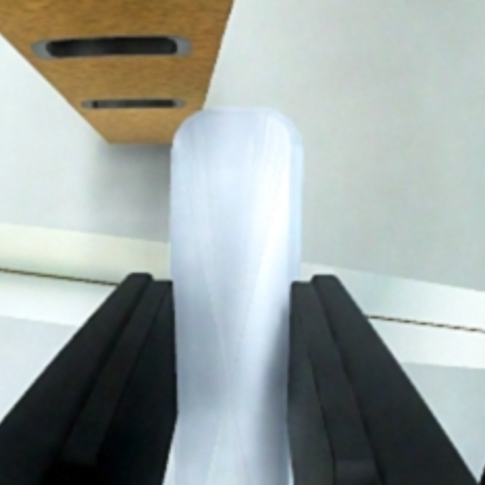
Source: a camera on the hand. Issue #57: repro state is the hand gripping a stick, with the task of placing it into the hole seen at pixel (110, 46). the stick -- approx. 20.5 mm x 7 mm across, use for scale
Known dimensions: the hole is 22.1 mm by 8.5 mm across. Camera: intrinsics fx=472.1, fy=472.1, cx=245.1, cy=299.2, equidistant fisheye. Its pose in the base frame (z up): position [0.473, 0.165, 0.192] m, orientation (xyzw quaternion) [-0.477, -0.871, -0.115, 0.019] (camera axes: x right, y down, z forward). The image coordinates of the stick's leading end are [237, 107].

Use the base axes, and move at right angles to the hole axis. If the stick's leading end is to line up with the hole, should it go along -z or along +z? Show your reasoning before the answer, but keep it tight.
Move right ≈ -20.7 mm, along [-0.54, 0.84, -0.02]
Move to the far side ≈ 3.9 mm, along [0.01, -0.02, -1.00]
z: -20.7 × -0.02 + 3.9 × -1.0 = -3.5 mm
=> -z
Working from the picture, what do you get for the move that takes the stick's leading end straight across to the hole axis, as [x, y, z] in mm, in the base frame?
[11.1, -17.6, -3.5]
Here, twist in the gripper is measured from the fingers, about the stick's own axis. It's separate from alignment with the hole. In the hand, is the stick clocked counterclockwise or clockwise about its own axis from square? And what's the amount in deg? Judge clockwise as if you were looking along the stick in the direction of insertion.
counterclockwise, 5°
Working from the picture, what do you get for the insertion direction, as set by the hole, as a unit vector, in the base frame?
[-0.84, -0.54, 0.00]
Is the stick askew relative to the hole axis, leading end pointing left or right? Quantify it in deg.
0°
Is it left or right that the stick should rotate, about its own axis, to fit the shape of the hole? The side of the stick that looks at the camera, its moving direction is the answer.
right
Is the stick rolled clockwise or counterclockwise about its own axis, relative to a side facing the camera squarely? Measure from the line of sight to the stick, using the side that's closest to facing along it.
counterclockwise
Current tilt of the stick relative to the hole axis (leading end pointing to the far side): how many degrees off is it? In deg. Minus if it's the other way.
1
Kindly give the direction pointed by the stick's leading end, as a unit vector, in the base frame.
[-0.85, -0.53, -0.02]
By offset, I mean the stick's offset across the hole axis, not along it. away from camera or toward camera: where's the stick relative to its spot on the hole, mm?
toward camera, 3.9 mm
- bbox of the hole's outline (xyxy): [45, 37, 177, 57]
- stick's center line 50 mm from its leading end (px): [232, 415]
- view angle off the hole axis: 70°
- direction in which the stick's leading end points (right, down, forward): [0.02, -0.99, -0.16]
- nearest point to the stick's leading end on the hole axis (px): [107, 111]
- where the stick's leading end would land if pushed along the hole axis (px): [239, 41]
